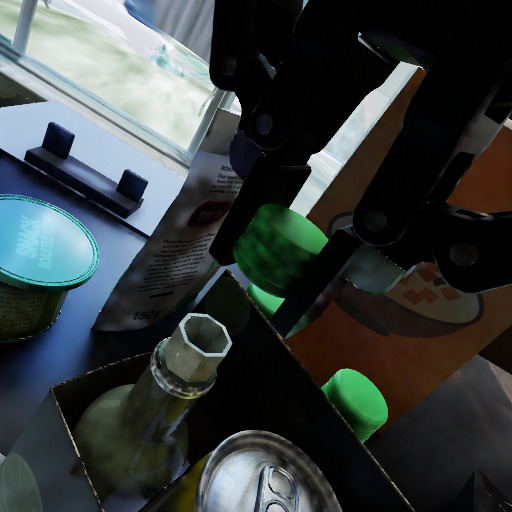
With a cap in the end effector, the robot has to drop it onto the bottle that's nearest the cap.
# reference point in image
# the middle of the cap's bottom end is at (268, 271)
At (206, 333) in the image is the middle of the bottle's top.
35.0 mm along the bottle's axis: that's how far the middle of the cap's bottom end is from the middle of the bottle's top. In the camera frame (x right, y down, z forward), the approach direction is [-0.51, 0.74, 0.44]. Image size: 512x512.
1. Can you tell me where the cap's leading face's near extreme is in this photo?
(256, 289)
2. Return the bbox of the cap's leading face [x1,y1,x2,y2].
[231, 244, 302, 302]
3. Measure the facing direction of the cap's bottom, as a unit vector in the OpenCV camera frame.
[-0.50, 0.74, 0.45]
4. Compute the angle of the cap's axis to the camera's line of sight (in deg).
63°
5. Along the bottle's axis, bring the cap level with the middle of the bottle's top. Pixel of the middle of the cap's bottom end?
(215, 345)
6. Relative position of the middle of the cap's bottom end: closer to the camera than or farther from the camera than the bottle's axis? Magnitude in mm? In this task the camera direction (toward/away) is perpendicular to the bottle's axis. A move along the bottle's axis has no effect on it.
Closer, 2 mm
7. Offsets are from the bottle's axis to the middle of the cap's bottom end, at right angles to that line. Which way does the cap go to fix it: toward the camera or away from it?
Away from the camera, 2 mm.
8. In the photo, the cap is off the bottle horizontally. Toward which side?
The right side
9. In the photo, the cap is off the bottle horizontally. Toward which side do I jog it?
The left side
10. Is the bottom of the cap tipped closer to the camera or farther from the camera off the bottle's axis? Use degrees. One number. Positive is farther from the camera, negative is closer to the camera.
0
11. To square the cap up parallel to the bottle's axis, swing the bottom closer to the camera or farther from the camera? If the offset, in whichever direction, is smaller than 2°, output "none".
none
